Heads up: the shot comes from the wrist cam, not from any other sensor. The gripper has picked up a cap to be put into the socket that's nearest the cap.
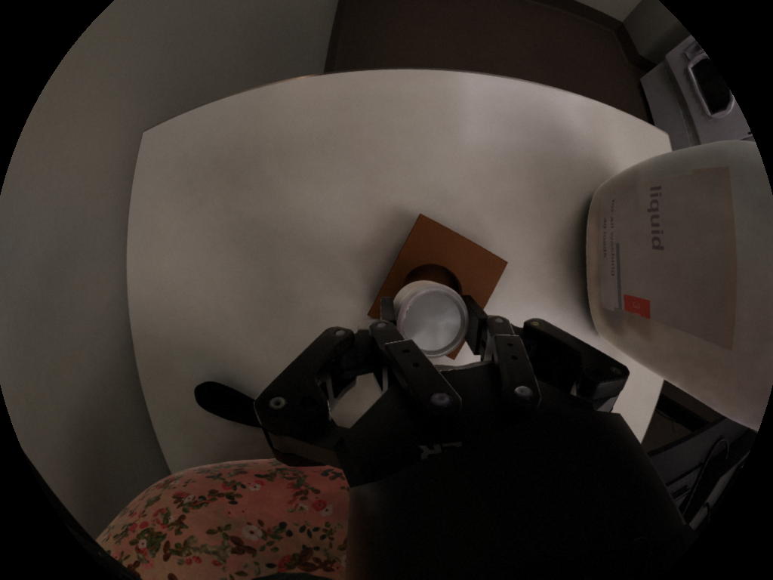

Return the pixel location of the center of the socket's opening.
(431, 295)

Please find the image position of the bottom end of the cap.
(424, 314)

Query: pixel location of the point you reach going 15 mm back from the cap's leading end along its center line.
(427, 319)

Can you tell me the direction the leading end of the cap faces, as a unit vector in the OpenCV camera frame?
[-0.02, -0.11, 0.99]

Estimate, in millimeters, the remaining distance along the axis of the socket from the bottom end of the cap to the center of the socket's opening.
Can't tell exactly from nearly end-on: probably 6 to 27 mm. A look from the side would help.

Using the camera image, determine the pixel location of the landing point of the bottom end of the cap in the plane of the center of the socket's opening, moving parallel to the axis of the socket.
(422, 308)

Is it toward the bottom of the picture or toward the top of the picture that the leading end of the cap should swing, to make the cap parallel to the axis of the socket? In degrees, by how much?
1° down

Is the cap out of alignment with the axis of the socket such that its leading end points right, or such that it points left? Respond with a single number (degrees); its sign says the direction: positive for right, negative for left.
-6

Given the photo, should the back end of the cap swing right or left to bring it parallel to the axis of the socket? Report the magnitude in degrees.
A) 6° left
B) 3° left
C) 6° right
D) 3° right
A

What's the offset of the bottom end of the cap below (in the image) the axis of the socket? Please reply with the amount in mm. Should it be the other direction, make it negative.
9.7
